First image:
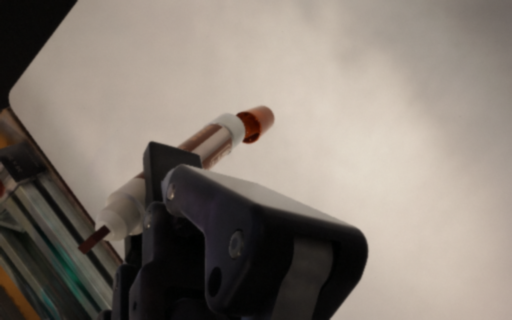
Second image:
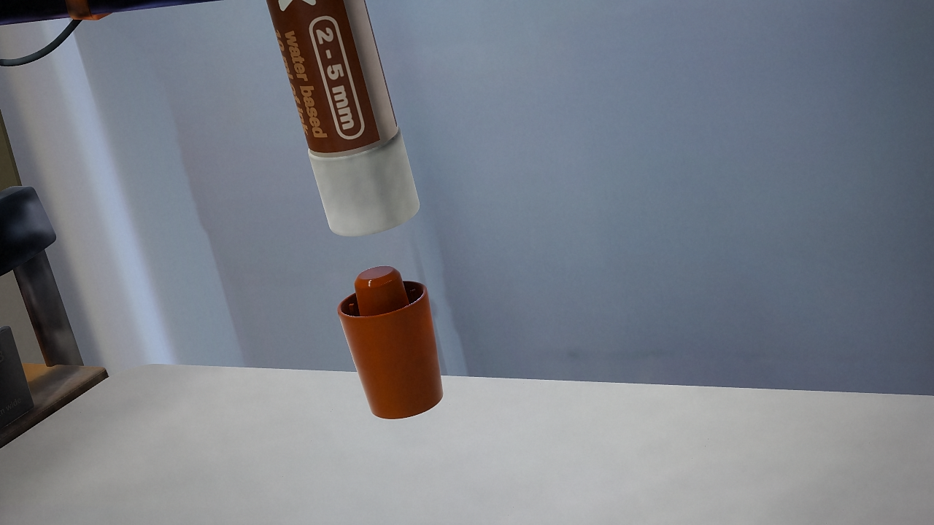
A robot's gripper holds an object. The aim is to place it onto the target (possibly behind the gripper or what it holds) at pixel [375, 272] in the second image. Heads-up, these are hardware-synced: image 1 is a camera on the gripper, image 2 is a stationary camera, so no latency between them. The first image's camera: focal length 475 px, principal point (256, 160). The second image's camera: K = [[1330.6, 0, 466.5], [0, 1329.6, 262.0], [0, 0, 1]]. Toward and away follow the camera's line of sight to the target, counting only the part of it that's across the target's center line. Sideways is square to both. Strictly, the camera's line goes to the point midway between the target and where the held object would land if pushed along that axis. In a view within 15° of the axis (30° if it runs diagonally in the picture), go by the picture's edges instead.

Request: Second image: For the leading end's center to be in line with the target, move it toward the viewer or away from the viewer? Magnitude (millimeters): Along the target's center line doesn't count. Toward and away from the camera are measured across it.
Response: 2.8 mm toward

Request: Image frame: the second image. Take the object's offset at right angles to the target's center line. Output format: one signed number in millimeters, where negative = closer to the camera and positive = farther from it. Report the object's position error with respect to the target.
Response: 2.8

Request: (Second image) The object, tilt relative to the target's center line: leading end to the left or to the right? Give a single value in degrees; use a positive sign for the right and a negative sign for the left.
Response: 2

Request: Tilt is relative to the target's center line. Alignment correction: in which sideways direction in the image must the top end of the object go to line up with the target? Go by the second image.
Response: Right

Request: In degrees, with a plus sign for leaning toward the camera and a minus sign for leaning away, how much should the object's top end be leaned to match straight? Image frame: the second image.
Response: -5°

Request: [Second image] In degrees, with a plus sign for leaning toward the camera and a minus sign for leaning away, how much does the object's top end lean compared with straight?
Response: +5°

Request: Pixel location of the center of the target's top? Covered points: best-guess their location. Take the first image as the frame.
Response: (241, 130)

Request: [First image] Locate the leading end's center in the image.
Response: (229, 129)

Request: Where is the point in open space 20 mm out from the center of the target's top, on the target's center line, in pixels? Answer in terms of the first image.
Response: (224, 141)

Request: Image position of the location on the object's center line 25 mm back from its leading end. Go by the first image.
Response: (208, 146)

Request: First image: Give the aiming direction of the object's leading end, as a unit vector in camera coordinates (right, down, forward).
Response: [0.34, -0.37, 0.87]

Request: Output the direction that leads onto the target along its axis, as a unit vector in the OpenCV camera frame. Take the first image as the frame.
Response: [0.41, -0.32, 0.86]

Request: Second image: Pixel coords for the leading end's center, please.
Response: (375, 216)

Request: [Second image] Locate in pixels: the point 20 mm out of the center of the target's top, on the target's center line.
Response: (351, 174)

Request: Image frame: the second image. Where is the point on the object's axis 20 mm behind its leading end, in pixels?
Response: (348, 120)

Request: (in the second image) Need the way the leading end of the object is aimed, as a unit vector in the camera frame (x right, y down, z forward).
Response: [0.22, 0.89, 0.41]

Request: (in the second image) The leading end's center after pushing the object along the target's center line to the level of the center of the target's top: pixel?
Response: (386, 265)

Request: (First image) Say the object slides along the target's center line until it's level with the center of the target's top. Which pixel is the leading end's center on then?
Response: (238, 124)
